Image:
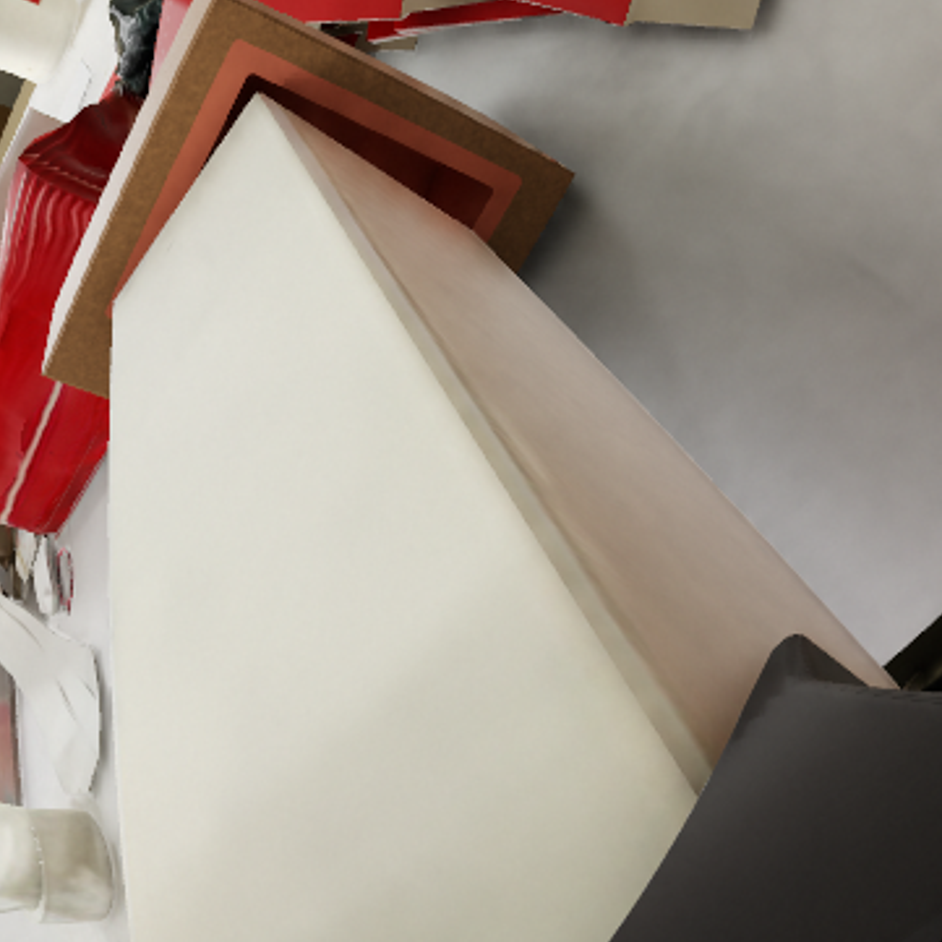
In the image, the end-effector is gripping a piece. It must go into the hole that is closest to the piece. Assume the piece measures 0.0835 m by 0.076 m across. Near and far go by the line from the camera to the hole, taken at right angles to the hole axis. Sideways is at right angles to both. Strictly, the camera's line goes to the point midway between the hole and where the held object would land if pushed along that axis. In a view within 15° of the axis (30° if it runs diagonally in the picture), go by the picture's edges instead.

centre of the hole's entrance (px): (319, 248)
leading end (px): (299, 269)
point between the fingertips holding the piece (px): (573, 859)
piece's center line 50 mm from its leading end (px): (340, 362)
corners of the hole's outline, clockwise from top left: (249, 71), (495, 189), (374, 387), (134, 306)
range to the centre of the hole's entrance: 22.2 cm
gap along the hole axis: 0.9 mm
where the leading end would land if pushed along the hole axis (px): (298, 267)
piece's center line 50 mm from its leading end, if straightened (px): (338, 362)

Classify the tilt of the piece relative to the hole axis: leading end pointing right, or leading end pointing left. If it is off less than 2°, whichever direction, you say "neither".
neither

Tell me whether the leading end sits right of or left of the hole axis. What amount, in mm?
left, 8.0 mm

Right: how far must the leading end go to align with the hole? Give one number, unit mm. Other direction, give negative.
8.0

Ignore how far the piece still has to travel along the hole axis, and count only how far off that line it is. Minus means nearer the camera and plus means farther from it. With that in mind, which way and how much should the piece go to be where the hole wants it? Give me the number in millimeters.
-3.1 mm

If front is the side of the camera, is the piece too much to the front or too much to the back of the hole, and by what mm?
Too much to the back, 3.1 mm.

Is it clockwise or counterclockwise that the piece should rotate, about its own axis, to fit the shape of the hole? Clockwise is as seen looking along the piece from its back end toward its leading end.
counterclockwise

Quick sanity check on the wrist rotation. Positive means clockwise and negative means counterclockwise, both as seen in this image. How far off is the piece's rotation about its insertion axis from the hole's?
8°

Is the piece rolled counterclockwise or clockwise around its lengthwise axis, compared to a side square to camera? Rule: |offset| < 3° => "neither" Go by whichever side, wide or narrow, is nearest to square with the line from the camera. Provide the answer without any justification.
counterclockwise
